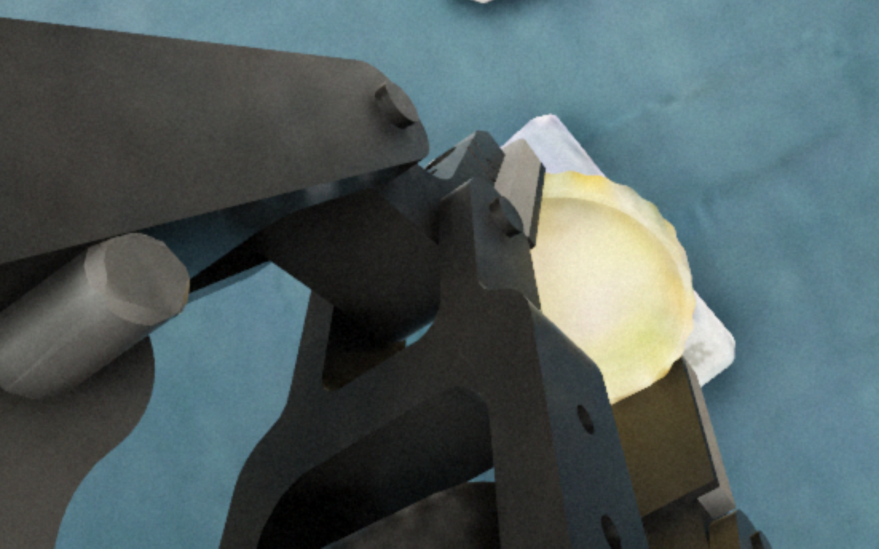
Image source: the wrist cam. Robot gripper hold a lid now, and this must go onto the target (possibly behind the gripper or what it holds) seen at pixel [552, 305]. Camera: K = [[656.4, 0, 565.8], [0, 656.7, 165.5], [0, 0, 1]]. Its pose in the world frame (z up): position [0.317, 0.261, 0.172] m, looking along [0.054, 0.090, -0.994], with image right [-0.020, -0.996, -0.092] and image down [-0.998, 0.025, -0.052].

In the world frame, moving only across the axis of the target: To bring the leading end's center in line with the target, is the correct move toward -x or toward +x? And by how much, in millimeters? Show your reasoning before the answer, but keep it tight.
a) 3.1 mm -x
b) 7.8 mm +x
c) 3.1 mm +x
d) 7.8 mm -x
Move to the right ≈ -5.3 mm, along [-0.02, -1.00, 0.00]
Move toward the bottom of the picture ≈ 7.9 mm, along [-1.00, 0.02, 0.00]
x: -5.3 × -0.02 + 7.9 × -1.0 = -7.8 mm
So: d

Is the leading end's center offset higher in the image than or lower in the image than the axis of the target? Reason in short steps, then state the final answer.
Leading end at [568, 280], target at [552, 305]
Gap along the axis ≈ 18.4 mm
Pushed straight on, it lands at [575, 270]
Its miss has a component of 34.9 px toward the top of the picture
Scale that way ≈ 4.43 px/mm
Offset = 34.9 / 4.43 = 7.9 mm
So: higher

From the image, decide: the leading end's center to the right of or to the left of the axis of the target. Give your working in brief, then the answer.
Leading end at [568, 280], target at [552, 305]
Gap along the axis ≈ 18.4 mm
Pushed straight on, it lands at [575, 270]
Its miss has a component of 23.3 px to the right
Scale that way ≈ 4.37 px/mm
Offset = 23.3 / 4.37 = 5.3 mm
So: right

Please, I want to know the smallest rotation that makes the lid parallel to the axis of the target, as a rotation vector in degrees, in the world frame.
[0, 24, 0]

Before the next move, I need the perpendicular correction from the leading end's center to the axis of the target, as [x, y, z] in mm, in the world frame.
[-7.8, 5.5, 0.0]

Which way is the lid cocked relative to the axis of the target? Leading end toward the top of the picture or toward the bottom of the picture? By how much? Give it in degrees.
up, 24 degrees
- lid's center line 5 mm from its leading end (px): [566, 293]
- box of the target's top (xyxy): [376, 115, 739, 500]
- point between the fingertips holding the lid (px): [568, 295]
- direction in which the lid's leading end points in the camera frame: [0.08, -0.36, 0.93]
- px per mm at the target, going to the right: 4.4
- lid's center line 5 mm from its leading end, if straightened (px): [566, 283]
